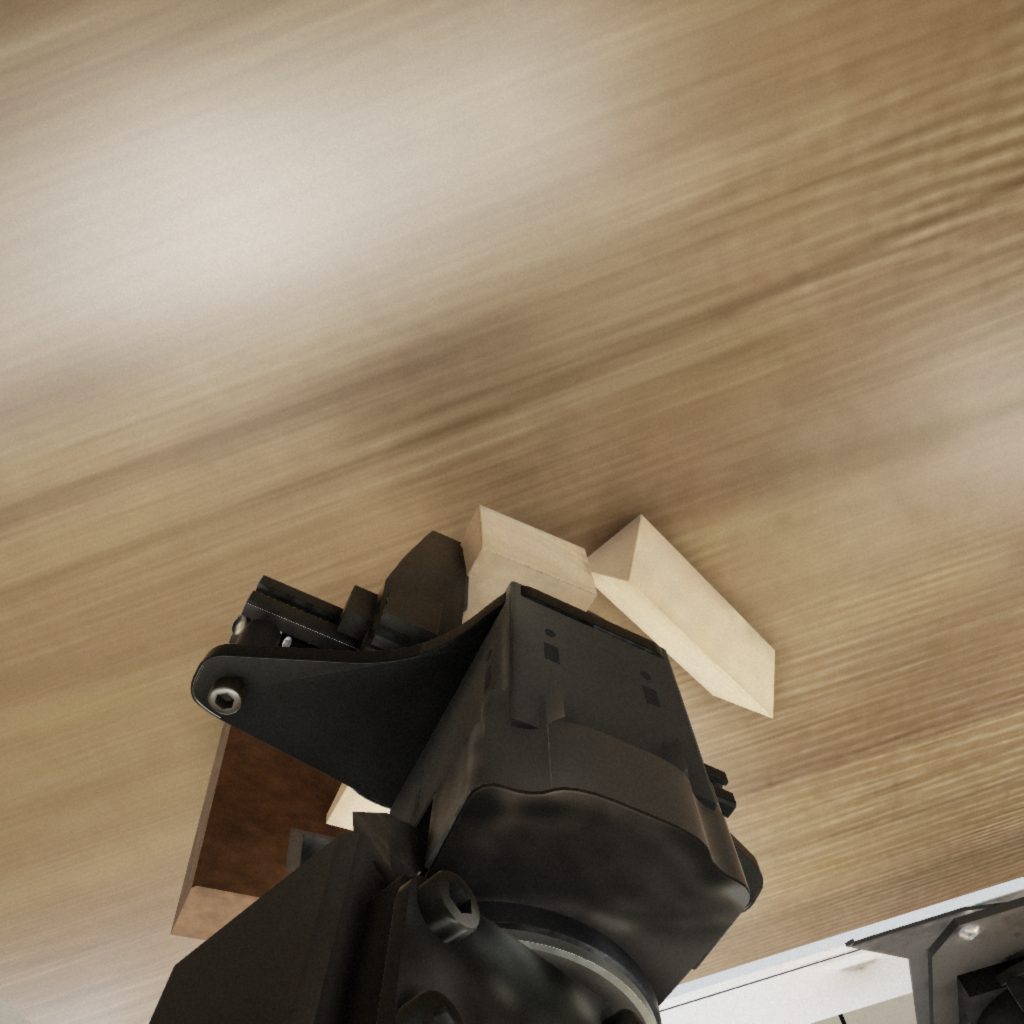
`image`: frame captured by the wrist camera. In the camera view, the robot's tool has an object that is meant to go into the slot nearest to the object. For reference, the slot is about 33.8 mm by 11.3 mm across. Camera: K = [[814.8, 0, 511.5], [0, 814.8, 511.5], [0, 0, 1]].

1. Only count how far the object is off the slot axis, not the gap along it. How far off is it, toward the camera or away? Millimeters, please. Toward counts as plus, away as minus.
+2.9 mm
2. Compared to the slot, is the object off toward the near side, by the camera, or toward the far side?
Toward the near side, 2.9 mm.
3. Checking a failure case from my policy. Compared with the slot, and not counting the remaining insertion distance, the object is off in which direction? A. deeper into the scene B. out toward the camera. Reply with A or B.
B
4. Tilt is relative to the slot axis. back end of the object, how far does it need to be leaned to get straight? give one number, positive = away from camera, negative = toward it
-3°
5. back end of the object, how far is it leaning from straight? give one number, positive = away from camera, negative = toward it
+3°
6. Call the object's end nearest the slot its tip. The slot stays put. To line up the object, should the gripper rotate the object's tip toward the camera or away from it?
Rotate the tip 3° away from the camera.
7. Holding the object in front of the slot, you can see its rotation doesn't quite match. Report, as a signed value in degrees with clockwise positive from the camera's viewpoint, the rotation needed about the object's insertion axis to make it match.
-3 degrees
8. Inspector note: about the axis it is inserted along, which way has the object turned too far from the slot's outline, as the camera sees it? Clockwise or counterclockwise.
clockwise
